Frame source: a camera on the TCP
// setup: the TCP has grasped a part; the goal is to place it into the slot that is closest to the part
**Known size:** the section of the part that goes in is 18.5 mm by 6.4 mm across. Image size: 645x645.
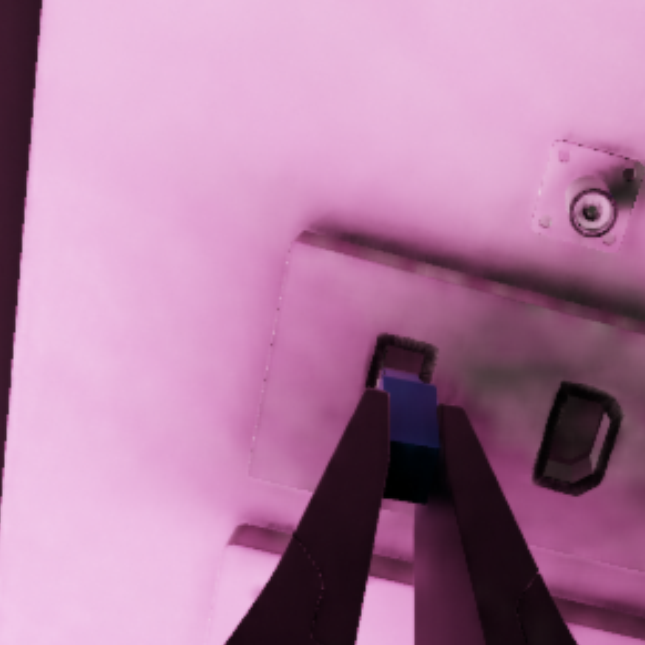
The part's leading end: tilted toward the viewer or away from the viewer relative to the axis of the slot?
Away
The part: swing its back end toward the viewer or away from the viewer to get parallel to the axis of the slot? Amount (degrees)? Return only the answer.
Away, 7 degrees
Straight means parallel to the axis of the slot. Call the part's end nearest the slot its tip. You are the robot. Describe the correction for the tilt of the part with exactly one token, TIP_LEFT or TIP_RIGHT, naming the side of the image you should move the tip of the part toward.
TIP_RIGHT
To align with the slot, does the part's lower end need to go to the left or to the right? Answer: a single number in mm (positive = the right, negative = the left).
0
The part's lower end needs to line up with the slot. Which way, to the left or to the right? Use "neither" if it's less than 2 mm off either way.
neither
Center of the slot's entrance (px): (394, 395)
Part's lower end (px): (388, 417)
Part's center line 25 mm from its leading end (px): (405, 469)
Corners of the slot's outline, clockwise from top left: (385, 344), (424, 354), (402, 444), (364, 435)
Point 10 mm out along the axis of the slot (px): (387, 415)
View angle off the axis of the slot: 23 degrees
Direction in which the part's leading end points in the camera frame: [-0.22, -0.32, 0.92]
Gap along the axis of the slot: 11 mm
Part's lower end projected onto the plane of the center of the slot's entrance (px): (395, 395)
